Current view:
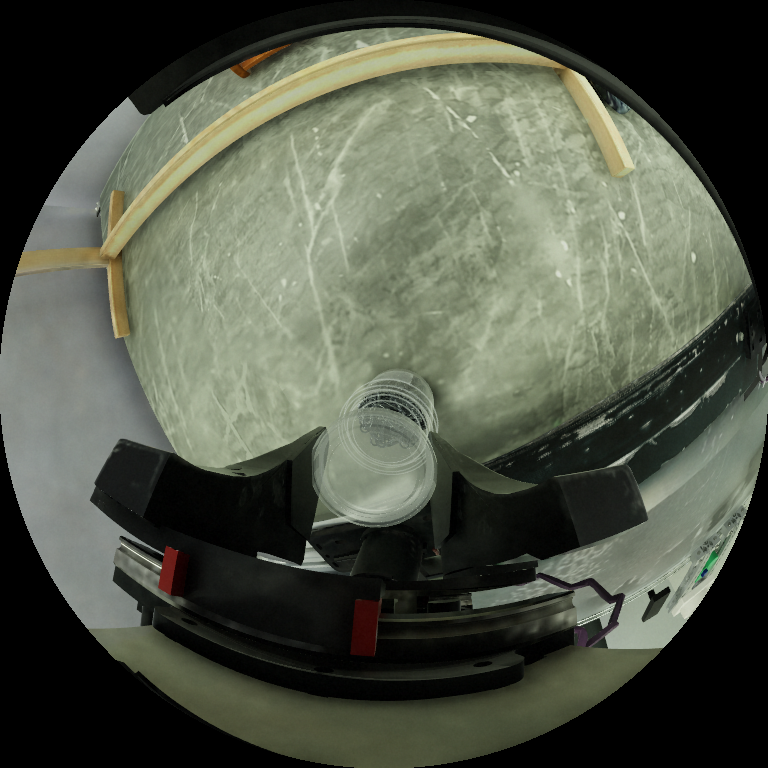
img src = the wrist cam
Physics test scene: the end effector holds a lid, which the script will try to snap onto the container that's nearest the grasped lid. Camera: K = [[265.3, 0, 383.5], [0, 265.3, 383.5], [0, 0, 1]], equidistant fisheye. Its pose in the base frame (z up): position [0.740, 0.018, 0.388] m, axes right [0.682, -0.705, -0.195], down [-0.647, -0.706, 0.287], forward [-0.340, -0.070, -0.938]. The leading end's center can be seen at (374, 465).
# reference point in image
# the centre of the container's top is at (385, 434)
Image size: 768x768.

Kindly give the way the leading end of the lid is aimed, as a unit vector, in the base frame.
[-0.24, -0.02, -0.97]
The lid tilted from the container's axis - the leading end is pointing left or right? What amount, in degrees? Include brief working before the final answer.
Leading end at (374, 465)
10 mm back along its center line: (372, 474)
If it were straight, that would be at (369, 477)
The difference has a component of 1.8 px right
At about 2.2 px/mm, that's 1.8 / 2.2 = 0.8 mm
Its rear end leans asin(0.8 / 10) = 5° that way, so its leading end points left
Answer: Left, 5°
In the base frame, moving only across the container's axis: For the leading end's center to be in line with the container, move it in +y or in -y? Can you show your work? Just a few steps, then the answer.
Move right ≈ -0.7 mm, along [0.42, -0.91, 0.00]
Move away from the camera ≈ -2.7 mm, along [-0.91, -0.42, 0.00]
y: -0.7 × -0.91 + -2.7 × -0.42 = 1.8 mm
Answer: +y
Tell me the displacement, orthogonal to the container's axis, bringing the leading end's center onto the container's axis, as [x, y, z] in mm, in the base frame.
[2.1, 1.8, 0.0]
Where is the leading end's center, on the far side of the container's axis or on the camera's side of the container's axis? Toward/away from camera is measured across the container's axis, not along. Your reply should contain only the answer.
Far side
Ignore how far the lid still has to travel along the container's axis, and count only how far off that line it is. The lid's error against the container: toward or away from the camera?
Away
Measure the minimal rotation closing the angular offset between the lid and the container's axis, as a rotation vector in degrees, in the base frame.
[1, -14, 0]
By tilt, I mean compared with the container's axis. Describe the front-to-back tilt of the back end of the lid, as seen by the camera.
Leaning toward the camera
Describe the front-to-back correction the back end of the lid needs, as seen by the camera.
Leaning away from the camera
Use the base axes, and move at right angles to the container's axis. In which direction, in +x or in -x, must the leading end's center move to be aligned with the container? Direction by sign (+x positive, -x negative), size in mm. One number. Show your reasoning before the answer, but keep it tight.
Move right ≈ -0.7 mm, along [0.42, -0.91, 0.00]
Move away from the camera ≈ -2.7 mm, along [-0.91, -0.42, 0.00]
x: -0.7 × 0.42 + -2.7 × -0.91 = 2.2 mm
Answer: 2.2
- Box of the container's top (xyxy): [346, 394, 428, 468]
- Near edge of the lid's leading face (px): (395, 410)
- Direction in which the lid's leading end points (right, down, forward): [0.04, -0.11, 0.99]
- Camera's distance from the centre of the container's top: 15.4 cm
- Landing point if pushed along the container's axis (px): (385, 438)
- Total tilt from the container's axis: 14°
